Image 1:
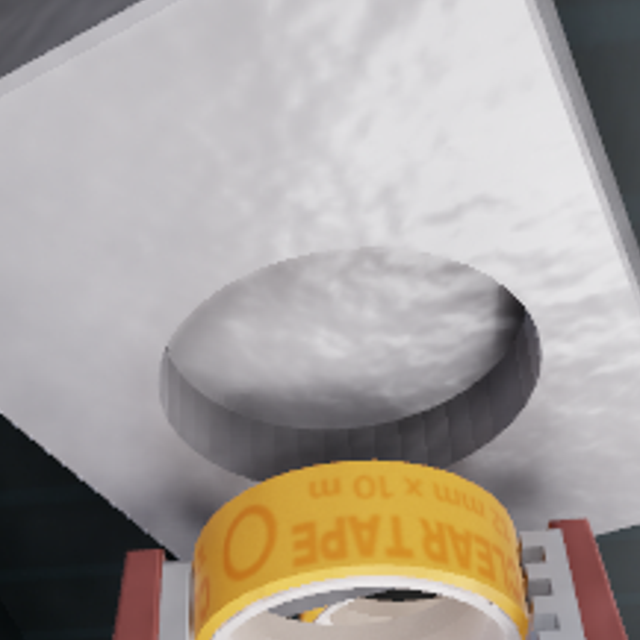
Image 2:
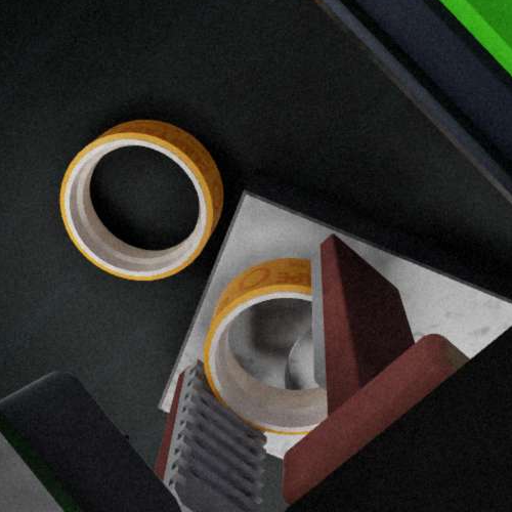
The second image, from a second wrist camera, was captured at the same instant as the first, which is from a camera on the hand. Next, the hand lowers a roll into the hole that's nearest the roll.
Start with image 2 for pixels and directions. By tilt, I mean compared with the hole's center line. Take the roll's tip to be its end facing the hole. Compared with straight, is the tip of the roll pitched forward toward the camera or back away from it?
The tip is pitched forward toward the camera.
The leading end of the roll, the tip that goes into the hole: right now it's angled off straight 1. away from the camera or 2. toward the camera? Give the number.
2
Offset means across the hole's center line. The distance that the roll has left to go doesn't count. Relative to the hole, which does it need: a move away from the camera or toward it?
away
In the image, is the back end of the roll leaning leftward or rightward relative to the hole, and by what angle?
Rightward, 3°
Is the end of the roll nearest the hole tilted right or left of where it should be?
left
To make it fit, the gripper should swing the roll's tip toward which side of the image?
Right
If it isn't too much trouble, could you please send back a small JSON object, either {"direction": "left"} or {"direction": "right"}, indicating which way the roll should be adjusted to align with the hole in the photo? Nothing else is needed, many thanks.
{"direction": "right"}
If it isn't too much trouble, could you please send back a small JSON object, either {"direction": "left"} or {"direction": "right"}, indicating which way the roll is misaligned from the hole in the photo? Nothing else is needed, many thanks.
{"direction": "left"}
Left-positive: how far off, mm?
16.9 mm
